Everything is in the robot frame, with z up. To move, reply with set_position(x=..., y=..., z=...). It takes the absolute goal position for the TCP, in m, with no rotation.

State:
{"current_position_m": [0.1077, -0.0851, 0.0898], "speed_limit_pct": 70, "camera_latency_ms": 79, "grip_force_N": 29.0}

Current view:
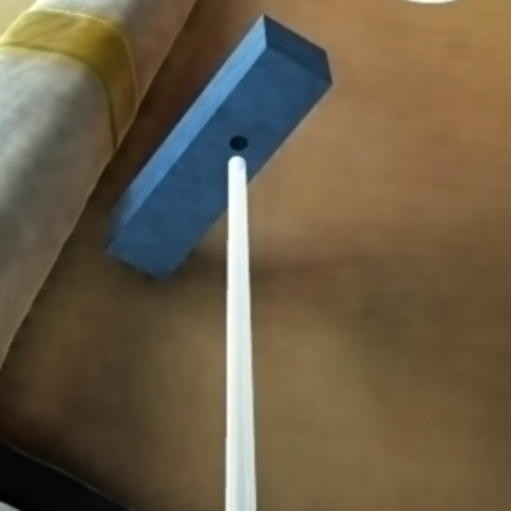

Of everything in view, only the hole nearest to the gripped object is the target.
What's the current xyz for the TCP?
[0.1077, -0.0851, 0.0898]
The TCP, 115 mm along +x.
set_position(x=0.2227, y=-0.0851, z=0.0898)
